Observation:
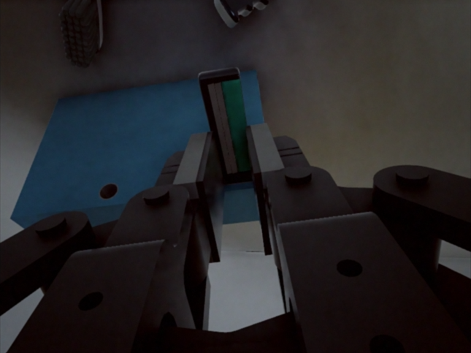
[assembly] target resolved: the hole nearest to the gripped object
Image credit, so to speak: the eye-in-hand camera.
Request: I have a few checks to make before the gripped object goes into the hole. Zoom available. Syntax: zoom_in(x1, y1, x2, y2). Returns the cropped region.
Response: zoom_in(150, 50, 310, 210)
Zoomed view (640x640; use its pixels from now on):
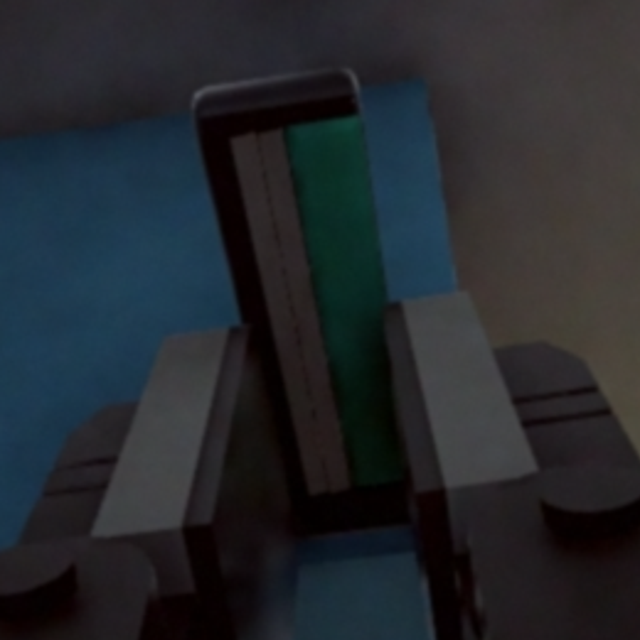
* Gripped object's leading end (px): [349, 490]
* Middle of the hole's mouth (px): [350, 500]
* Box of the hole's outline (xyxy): [277, 465, 425, 536]
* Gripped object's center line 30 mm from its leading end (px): [293, 197]
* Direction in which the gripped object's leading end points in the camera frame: [0.14, 0.69, 0.71]
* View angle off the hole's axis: 37°
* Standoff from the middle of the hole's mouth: 1.0 mm
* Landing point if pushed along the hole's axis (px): [351, 497]

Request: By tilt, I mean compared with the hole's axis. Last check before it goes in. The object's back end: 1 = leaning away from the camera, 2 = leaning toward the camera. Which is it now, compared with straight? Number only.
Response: 1

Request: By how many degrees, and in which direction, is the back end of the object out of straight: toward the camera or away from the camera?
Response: 8°, away from the camera

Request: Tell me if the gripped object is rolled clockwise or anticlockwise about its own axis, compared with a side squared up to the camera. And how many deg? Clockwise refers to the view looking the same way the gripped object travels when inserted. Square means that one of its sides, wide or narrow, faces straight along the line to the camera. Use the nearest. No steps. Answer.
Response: Clockwise, 4°

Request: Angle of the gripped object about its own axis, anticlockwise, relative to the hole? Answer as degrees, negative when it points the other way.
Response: 1

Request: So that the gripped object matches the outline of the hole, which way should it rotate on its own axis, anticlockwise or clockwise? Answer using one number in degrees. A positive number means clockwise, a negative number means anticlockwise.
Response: 1
